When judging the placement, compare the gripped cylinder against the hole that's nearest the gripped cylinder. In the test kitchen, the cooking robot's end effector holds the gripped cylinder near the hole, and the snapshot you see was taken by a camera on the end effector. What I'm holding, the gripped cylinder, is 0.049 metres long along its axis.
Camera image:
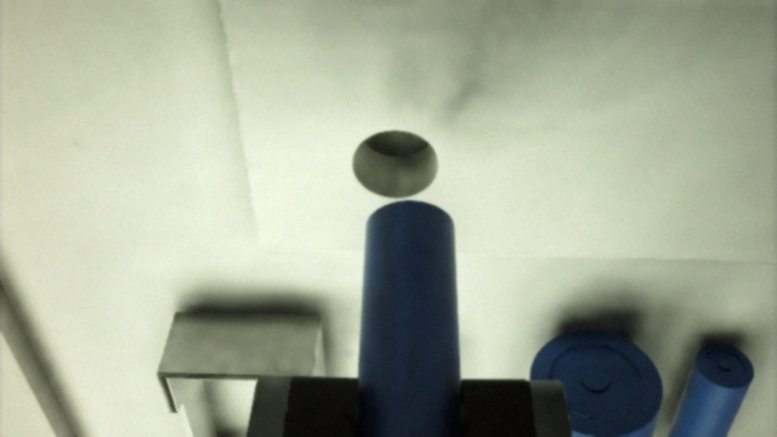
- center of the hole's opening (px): (395, 165)
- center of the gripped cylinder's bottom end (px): (410, 227)
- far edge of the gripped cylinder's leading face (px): (408, 254)
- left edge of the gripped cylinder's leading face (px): (365, 226)
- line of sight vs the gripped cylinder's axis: 51°
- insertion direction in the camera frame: [0.04, -0.68, 0.73]
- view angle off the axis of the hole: 39°
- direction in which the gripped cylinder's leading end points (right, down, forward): [0.02, -0.76, 0.64]
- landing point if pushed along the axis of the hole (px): (411, 157)
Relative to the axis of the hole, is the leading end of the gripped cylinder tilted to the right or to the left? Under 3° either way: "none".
none
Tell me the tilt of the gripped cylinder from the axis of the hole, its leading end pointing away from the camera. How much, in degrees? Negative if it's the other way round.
-7
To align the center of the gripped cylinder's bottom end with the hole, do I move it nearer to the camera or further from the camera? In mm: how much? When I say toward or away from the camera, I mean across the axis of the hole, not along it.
further, 2.2 mm
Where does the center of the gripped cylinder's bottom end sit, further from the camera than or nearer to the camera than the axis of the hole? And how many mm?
nearer, 2.2 mm
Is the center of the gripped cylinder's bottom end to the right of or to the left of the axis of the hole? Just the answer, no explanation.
right
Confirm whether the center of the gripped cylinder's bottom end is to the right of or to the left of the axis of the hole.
right
